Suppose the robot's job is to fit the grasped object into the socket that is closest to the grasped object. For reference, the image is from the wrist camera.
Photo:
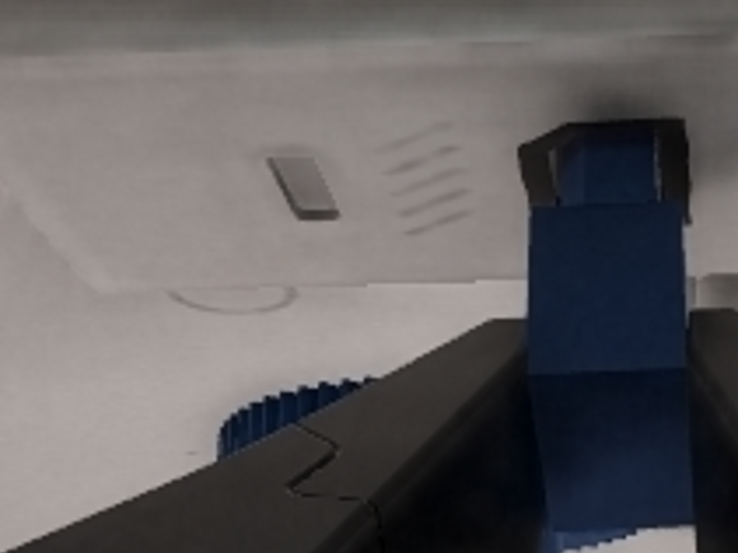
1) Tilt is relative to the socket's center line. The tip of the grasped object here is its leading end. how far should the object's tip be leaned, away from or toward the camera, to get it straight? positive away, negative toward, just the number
-18.9°
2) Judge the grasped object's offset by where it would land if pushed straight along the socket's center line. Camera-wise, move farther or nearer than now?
Farther
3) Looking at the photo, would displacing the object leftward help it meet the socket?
Yes
